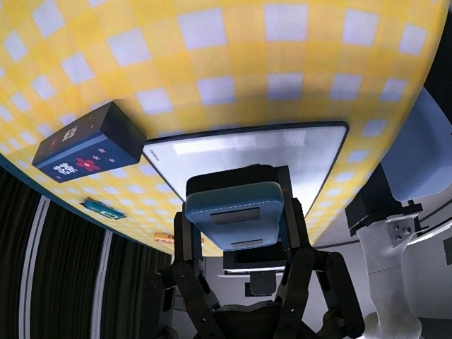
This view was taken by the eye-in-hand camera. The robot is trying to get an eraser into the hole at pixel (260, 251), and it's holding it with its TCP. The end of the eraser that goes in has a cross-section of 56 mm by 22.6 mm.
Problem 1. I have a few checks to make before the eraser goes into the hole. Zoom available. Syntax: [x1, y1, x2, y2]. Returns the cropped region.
[180, 140, 320, 280]
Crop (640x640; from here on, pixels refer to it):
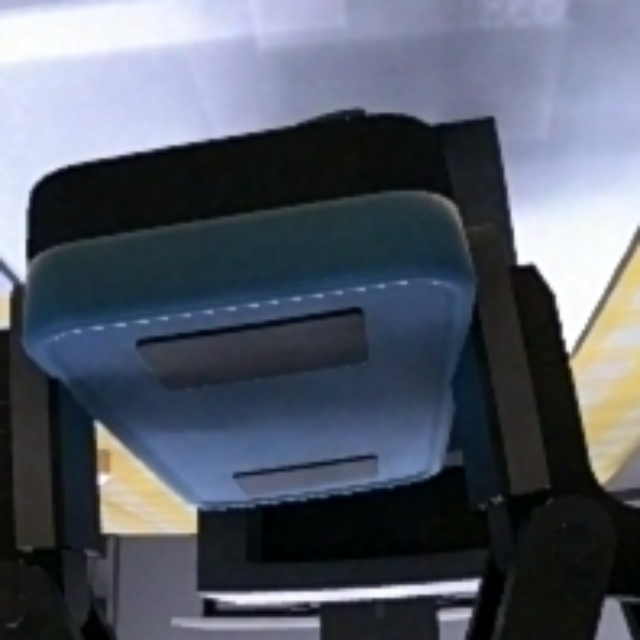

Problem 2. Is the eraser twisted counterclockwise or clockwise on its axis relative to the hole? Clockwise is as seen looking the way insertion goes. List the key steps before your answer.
Across its leading end, its midline runs from (211, 463) to (410, 434)
Matched to the hole, that would run from (211, 454) to (412, 443)
So it's rolled about 5° counterclockwise
Answer: Counterclockwise

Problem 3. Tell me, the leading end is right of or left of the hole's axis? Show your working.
Leading end at (310, 450), hole at (367, 508)
Gap along the axis ≈ 8.2 mm
Pushed straight in, it lands at (316, 457)
Its miss has a component of 48.9 px left
Scale that way ≈ 4.34 px/mm
Offset = 48.9 / 4.34 = 11.3 mm
Answer: Left

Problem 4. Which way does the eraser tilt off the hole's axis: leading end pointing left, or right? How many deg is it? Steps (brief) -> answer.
Leading end at (310, 450)
50 mm back along its center line: (286, 381)
If it were straight, that would be at (262, 391)
The difference has a component of 24.0 px right
At about 5.62 px/mm, that's 24.0 / 5.62 = 4.3 mm
Its rear end leans asin(4.3 / 50) = 5° that way, so its leading end points left
Answer: Left, 5°

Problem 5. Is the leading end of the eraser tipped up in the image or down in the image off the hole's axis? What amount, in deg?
Down, 2°

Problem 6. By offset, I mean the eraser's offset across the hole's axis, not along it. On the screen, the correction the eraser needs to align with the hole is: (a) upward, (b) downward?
(b) downward
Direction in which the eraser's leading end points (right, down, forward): [0.18, 0.54, 0.82]
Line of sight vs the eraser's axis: 15°
